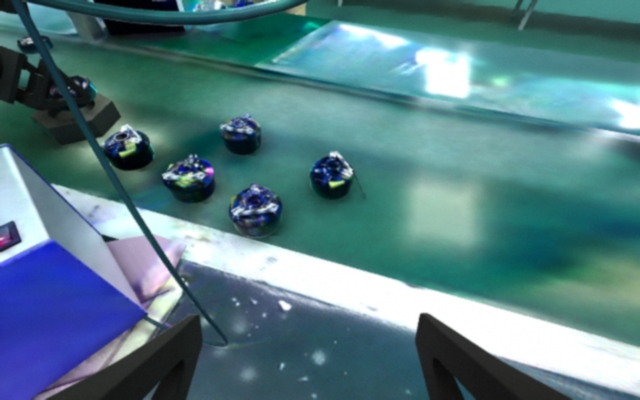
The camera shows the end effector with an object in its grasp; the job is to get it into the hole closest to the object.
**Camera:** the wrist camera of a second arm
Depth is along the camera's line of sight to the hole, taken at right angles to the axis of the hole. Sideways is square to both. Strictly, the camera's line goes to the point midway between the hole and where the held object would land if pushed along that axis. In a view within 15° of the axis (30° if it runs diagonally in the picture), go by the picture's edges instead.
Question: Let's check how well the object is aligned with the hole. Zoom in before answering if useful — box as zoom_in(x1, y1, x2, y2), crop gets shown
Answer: zoom_in(20, 30, 160, 170)
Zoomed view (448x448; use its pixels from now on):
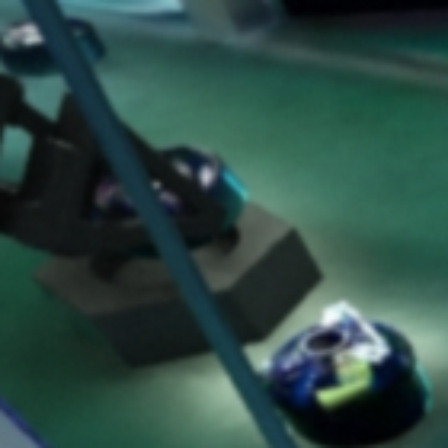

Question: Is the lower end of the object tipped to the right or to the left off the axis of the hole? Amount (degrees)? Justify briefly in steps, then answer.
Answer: Lower end at (183, 217)
10 mm back along its center line: (168, 201)
If it were straight, that would be at (171, 199)
The difference has a component of 4.2 px to the left
At about 2.31 px/mm, that's 4.2 / 2.31 = 1.8 mm
Its back end leans asin(1.8 / 10) = 10° that way, so its lower end points to the right
=> 10 deg right

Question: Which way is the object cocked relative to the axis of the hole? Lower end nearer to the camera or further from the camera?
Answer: further
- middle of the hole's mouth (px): (166, 249)
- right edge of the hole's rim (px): (237, 227)
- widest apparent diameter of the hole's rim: 153 px
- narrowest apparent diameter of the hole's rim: 62 px
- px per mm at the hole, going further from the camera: 1.0
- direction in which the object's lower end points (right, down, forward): [0.05, 0.50, 0.87]
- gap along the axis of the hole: 16.2 mm
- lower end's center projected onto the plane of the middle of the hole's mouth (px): (202, 244)
